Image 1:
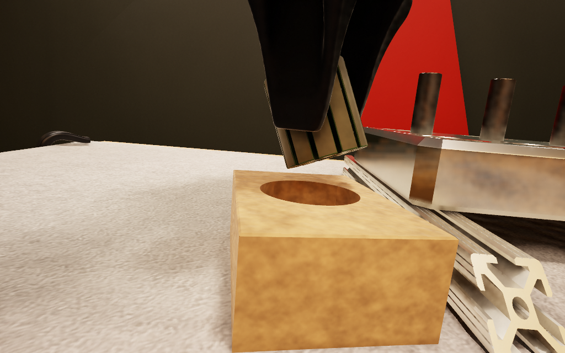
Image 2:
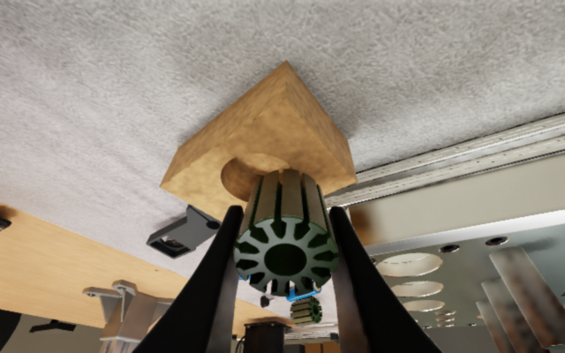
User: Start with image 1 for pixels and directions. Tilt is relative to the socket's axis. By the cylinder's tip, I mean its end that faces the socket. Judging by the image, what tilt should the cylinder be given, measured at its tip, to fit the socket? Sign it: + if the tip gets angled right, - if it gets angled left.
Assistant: -22°

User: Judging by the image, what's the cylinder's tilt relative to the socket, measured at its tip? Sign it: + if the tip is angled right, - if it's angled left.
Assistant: 22°

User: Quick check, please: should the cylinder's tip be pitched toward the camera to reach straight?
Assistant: No

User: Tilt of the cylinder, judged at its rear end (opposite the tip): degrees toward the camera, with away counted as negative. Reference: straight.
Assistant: -9°

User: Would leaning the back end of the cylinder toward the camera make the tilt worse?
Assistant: No

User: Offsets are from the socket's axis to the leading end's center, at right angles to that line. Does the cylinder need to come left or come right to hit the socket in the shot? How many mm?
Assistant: Left, 6.3 mm

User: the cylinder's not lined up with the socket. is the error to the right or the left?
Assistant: to the right

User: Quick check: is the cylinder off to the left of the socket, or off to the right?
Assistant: It's off to the right.

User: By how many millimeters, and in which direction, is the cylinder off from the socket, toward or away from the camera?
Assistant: 14.6 mm away from the camera
